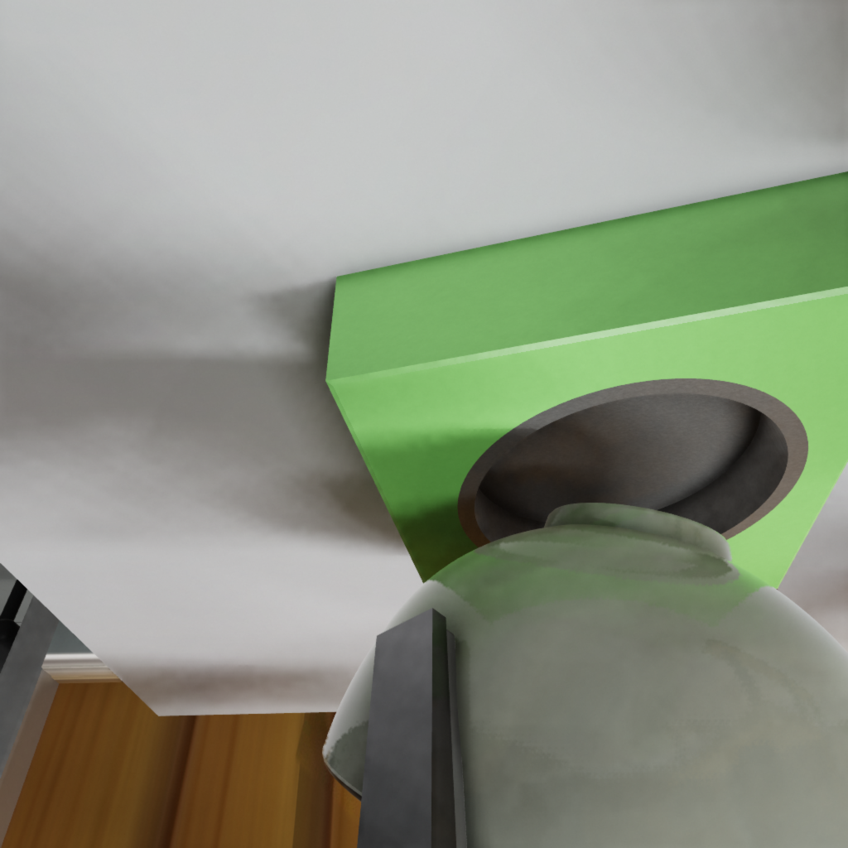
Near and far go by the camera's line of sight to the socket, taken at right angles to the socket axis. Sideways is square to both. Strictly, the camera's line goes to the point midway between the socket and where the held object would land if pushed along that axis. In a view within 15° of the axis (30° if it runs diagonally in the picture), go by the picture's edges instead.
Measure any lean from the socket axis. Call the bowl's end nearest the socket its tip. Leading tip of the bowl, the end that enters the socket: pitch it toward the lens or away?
Away
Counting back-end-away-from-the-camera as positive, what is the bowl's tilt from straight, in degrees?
11 degrees
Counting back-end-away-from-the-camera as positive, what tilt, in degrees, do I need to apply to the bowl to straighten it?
-11 degrees
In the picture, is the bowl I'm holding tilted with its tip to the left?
No
